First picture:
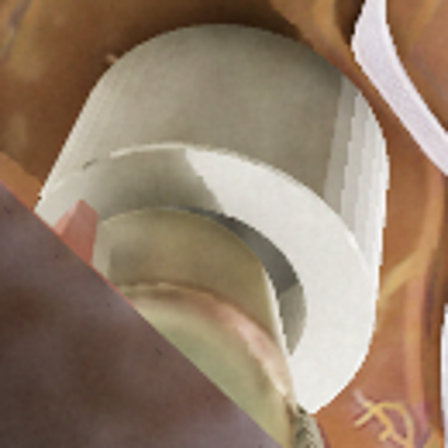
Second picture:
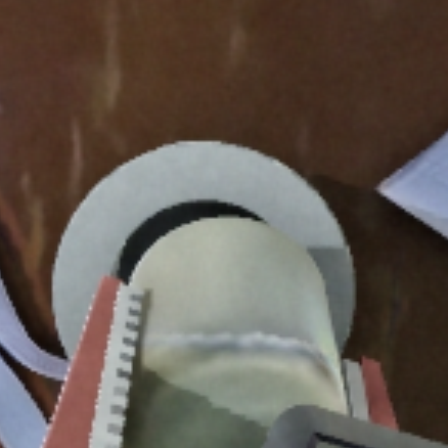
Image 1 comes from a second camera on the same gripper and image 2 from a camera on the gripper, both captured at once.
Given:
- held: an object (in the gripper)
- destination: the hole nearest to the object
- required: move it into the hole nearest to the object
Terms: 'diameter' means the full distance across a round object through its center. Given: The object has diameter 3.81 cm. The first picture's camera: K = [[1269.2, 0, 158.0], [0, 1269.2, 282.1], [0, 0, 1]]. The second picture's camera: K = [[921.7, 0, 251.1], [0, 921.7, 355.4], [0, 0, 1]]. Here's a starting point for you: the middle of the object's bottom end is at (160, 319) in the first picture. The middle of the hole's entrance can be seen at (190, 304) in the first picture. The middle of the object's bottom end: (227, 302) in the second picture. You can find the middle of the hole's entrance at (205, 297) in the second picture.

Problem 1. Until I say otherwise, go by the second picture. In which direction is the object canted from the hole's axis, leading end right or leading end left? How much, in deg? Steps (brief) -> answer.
Leading end at (227, 302)
30 mm back along its center line: (228, 395)
If it were straight, that would be at (233, 335)
The difference has a component of 5.1 px left
At about 6.07 px/mm, that's 5.1 / 6.07 = 0.8 mm
Its rear end leans asin(0.8 / 30) = 2° that way, so its leading end points right
=> Right, 2°

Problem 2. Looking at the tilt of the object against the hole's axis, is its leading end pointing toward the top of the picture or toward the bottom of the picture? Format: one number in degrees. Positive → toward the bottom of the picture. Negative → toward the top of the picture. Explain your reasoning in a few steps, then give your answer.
Leading end at (227, 302)
30 mm back along its center line: (228, 395)
If it were straight, that would be at (233, 335)
The difference has a component of 63.1 px toward the bottom of the picture
At about 5.89 px/mm, that's 63.1 / 5.89 = 10.7 mm
Its rear end leans asin(10.7 / 30) = 21° that way, so its leading end points toward the top of the picture
=> -21

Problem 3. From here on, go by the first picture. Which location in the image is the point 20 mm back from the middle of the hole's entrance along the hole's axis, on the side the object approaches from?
(168, 380)

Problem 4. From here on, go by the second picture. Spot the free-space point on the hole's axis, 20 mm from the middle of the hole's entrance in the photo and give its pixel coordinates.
(207, 316)

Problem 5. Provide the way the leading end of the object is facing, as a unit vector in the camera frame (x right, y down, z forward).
[-0.03, -0.56, 0.83]

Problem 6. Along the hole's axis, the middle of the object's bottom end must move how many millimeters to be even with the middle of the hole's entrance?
6.8 mm

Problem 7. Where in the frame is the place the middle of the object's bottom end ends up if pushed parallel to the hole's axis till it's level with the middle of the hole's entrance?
(225, 296)

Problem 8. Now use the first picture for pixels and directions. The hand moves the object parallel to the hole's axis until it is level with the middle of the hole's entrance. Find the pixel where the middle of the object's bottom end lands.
(167, 294)

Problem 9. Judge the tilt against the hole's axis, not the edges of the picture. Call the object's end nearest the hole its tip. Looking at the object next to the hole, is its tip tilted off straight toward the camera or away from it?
Its tip is tilted off away from the camera.

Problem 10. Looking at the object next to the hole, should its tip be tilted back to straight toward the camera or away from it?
Its tip should be tilted back toward the camera.
